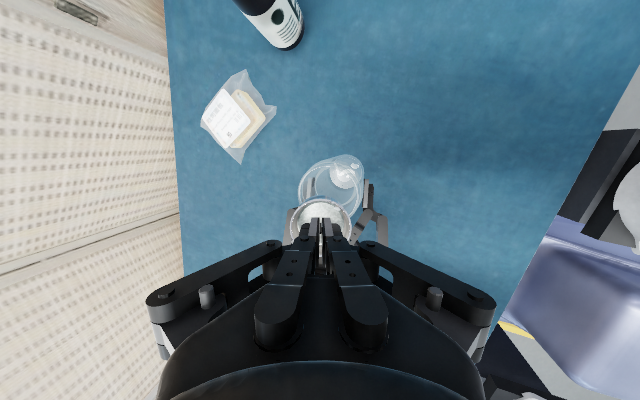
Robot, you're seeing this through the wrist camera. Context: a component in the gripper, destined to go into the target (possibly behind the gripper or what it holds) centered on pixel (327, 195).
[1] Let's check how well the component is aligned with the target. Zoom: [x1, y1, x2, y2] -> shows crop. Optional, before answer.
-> [270, 140, 420, 290]
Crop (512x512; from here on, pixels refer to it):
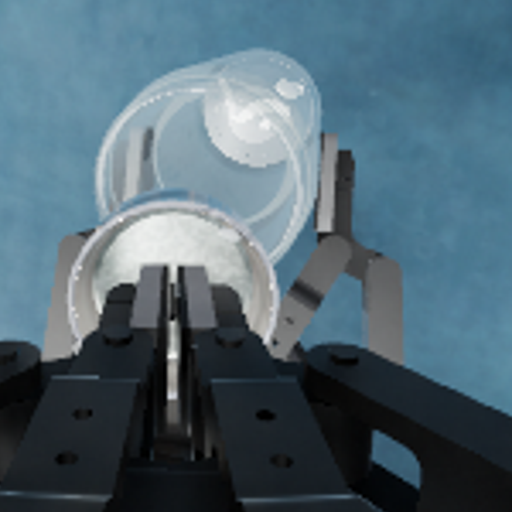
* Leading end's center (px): [173, 272]
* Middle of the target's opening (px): [196, 190]
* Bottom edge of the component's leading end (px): [173, 352]
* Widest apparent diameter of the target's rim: 190 px
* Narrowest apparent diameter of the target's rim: 180 px
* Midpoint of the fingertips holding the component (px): [173, 314]
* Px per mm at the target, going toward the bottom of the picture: 3.4

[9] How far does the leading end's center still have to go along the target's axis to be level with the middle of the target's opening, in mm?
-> Hard to tell from this far: probably 11 to 31 mm. A closer look would help.
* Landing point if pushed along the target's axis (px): [184, 254]
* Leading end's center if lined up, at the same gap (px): [186, 204]

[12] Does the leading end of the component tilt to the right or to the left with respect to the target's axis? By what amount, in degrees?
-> Left, 12 degrees

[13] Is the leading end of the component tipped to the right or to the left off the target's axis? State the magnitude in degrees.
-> Left, 12 degrees

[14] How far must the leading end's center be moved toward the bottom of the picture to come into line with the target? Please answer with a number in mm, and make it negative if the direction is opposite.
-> -19.5

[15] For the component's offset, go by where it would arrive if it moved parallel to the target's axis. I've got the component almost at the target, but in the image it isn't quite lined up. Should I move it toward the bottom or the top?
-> top

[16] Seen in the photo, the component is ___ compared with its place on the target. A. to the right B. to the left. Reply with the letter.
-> B

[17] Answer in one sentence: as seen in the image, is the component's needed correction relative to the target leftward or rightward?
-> Its needed correction is rightward.
